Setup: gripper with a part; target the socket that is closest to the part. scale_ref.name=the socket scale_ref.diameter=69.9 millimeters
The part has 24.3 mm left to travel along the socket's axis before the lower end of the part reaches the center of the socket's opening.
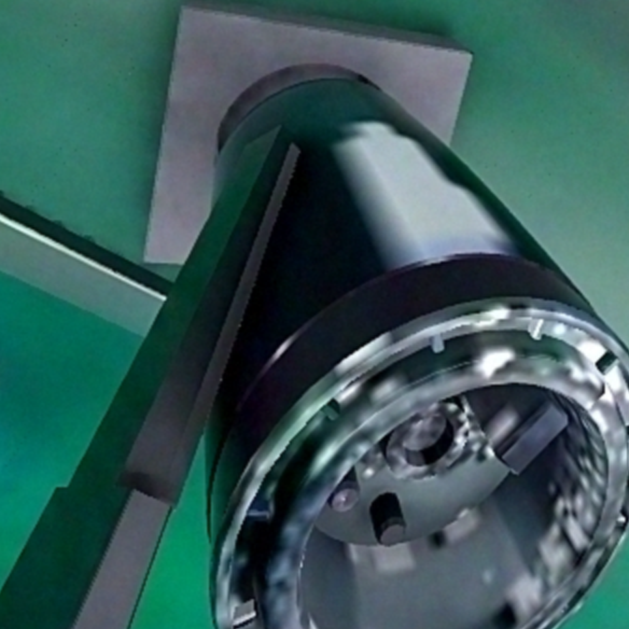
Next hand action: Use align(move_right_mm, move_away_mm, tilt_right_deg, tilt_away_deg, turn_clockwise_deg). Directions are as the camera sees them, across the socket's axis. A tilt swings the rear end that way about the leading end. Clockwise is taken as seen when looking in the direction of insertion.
align(-2.6, 3.4, -6, 1, 0)
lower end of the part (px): (324, 181)
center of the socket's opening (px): (311, 154)
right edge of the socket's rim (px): (403, 133)
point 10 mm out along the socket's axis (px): (313, 168)
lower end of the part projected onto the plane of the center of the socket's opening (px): (316, 144)
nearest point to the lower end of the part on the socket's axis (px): (317, 192)
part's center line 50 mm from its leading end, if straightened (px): (349, 310)
